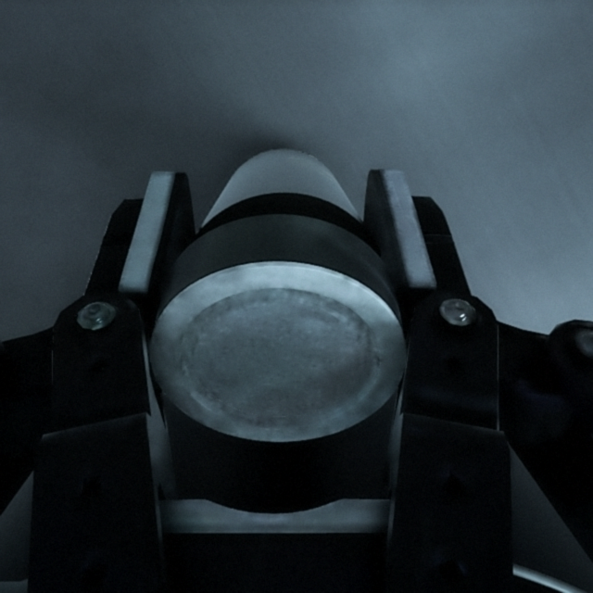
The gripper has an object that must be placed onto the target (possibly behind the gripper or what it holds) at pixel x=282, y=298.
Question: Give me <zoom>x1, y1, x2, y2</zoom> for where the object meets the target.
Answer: <zoom>80, 70, 440, 430</zoom>
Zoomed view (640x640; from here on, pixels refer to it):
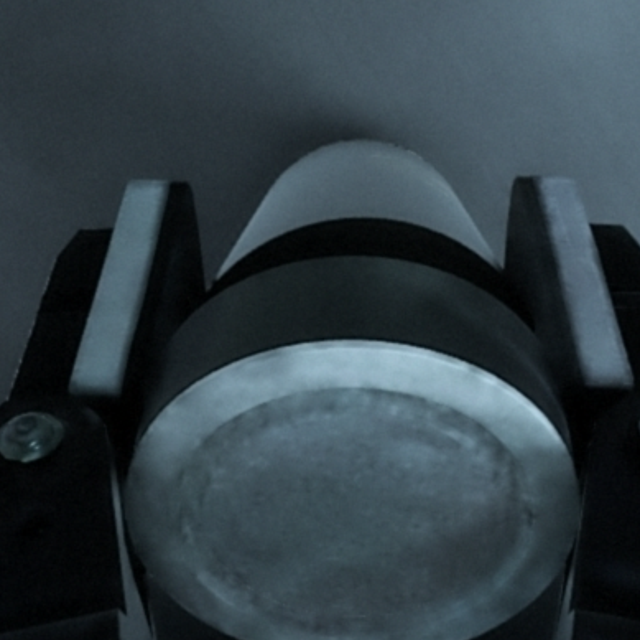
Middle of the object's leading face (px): (355, 430)
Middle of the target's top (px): (359, 405)
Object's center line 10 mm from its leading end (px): (352, 503)
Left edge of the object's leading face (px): (147, 424)
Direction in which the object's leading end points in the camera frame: [0.00, -0.65, 0.76]
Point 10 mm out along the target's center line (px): (358, 439)
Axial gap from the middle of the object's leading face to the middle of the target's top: 7.9 mm
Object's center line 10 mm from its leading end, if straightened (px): (353, 470)
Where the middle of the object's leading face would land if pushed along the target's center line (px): (355, 404)
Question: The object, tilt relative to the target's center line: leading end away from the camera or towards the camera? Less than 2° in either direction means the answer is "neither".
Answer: Towards
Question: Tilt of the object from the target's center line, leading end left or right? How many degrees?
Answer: 0°
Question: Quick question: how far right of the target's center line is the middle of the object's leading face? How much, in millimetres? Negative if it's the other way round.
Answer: -0.4
